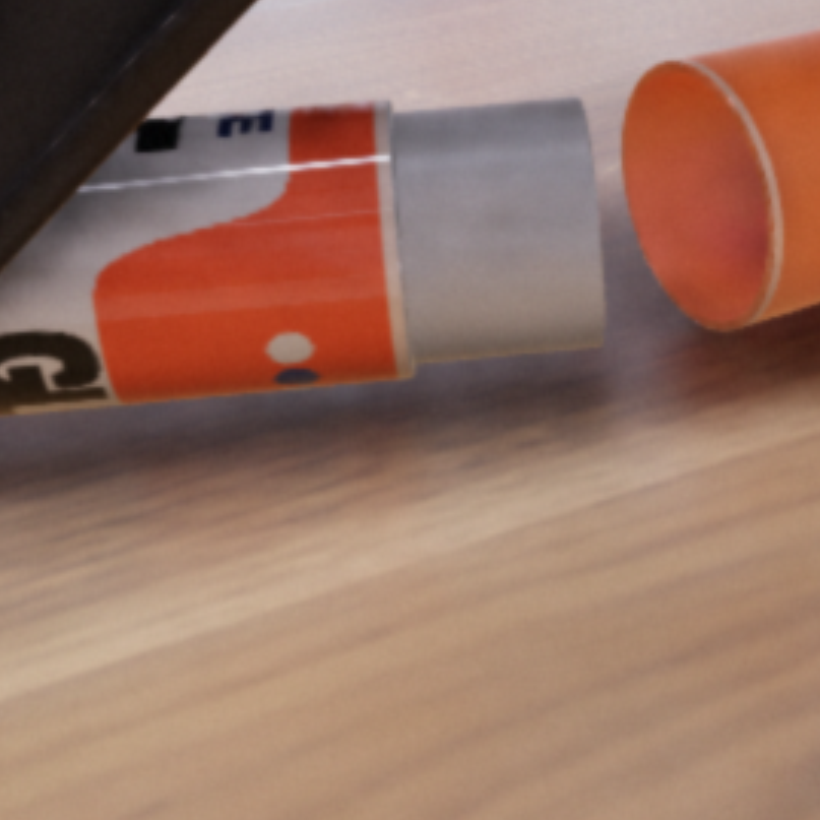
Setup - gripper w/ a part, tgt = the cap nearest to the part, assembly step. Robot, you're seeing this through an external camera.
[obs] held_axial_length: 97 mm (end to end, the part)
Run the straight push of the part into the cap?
No. Tilt the part's tail end 10 deg toward the bottom of the picture and 23 deg toward the viewer, pivoting on its leading end. Then push it straight in.
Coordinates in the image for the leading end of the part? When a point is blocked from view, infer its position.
(590, 221)
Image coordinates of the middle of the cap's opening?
(692, 197)
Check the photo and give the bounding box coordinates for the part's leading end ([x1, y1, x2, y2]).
[576, 96, 605, 346]
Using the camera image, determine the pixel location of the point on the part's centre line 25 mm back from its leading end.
(329, 244)
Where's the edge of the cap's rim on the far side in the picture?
(632, 212)
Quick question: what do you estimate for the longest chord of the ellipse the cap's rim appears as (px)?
257
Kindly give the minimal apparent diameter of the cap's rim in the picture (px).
130
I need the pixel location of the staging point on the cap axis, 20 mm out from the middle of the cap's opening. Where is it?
(514, 244)
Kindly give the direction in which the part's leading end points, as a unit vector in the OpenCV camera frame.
[0.99, -0.09, 0.06]
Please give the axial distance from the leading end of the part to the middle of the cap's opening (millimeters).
12
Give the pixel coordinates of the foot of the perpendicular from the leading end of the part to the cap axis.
(590, 224)
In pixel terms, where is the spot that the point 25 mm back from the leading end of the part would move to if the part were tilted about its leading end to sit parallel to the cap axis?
(351, 284)
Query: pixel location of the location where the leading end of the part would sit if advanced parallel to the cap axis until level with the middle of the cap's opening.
(692, 194)
